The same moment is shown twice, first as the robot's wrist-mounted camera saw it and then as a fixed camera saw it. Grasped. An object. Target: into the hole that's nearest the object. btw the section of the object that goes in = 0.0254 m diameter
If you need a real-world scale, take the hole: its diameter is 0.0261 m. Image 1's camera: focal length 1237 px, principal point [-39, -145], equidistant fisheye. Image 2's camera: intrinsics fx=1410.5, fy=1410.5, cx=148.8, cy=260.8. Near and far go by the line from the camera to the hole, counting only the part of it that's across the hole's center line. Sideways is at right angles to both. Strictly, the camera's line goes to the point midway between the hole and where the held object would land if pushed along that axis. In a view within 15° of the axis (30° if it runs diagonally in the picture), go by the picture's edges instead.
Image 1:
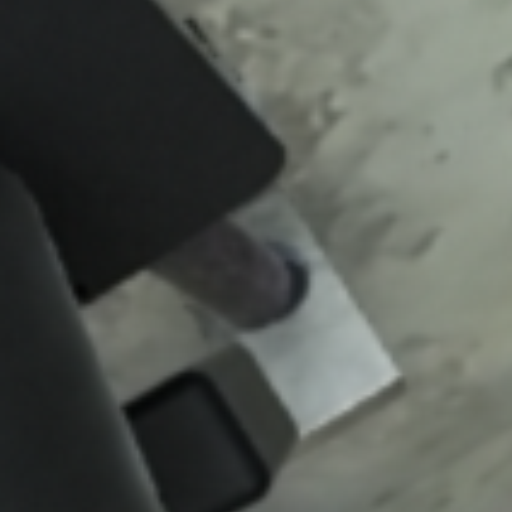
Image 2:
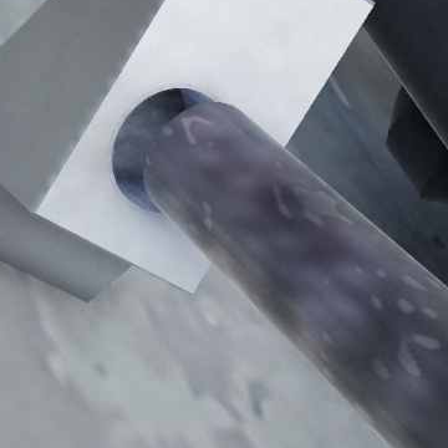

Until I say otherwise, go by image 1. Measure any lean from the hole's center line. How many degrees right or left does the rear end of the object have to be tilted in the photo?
9° right.
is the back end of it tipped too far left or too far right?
left
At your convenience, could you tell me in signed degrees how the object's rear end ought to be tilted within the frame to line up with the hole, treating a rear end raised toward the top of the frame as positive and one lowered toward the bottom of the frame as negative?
-3°
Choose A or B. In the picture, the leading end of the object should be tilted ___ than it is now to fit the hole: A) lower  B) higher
B
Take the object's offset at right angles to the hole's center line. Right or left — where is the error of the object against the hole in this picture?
Left
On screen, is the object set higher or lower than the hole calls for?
lower
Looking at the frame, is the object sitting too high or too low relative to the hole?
Too low
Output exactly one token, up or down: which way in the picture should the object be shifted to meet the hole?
up
